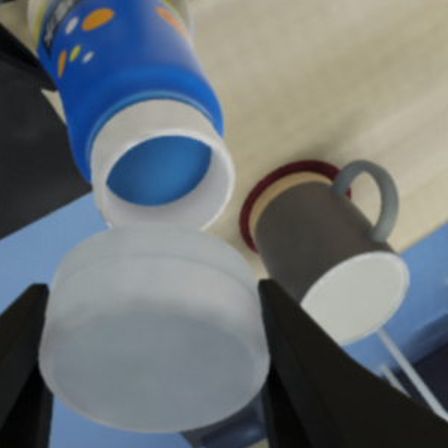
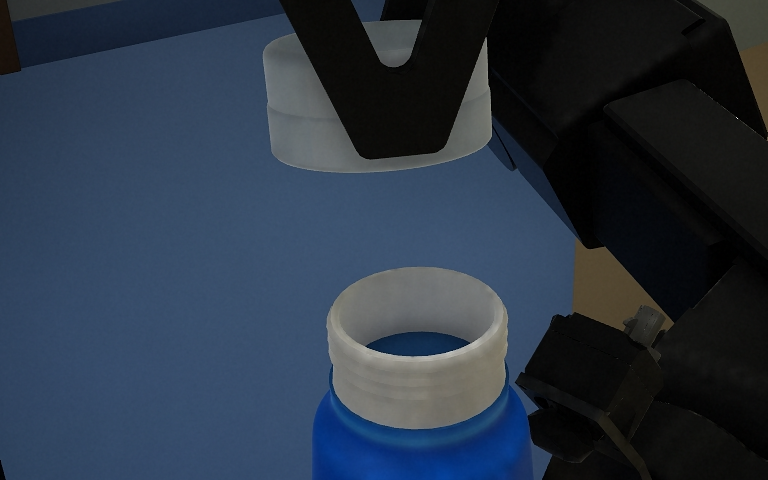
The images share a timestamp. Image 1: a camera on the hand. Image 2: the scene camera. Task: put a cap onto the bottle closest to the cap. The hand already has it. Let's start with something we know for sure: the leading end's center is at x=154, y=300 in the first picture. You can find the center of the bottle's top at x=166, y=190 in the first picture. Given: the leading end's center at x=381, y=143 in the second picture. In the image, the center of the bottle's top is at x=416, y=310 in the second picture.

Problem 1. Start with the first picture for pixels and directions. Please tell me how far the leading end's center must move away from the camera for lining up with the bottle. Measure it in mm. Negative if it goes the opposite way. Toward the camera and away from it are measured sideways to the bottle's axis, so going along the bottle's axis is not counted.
-3
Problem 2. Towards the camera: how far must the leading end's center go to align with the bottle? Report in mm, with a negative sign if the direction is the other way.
3
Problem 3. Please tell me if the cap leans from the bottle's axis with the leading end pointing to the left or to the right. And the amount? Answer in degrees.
10 degrees right
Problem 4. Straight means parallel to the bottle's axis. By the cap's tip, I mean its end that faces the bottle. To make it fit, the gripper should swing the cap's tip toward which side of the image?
Left
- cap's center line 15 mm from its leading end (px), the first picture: x=154, y=357
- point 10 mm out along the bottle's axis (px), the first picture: x=175, y=213
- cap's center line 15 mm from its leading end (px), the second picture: x=375, y=63
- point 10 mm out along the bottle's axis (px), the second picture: x=415, y=266
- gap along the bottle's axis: 32 mm
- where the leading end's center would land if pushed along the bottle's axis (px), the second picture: x=388, y=289
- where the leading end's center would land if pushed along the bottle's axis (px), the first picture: x=131, y=209
